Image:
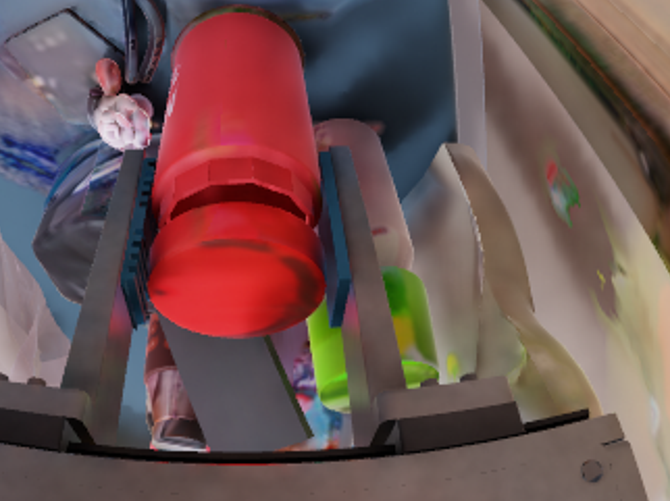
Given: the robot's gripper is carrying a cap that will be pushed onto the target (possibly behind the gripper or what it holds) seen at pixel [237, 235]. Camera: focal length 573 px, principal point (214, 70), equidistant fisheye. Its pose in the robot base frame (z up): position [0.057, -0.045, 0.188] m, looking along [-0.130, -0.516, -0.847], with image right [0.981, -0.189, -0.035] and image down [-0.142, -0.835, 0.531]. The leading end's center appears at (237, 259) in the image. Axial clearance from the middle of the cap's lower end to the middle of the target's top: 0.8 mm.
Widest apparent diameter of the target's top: 156 px
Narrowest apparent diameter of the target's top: 102 px
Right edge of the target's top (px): (315, 234)
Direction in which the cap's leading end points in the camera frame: [0.04, -0.54, 0.84]
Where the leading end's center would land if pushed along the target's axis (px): (237, 257)

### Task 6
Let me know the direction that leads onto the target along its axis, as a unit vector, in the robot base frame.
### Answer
[0.00, 0.00, -1.00]

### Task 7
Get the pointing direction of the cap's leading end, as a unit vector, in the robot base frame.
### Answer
[0.01, 0.02, -1.00]

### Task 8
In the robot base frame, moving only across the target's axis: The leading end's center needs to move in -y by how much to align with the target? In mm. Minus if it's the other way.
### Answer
-9

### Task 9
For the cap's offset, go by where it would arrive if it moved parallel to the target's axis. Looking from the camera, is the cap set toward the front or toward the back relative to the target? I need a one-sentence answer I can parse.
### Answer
It is set toward the back.

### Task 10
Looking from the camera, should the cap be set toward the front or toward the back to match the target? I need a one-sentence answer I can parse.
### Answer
It should be set toward the front.

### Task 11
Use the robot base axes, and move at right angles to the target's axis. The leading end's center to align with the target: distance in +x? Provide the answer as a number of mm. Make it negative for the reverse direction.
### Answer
+1
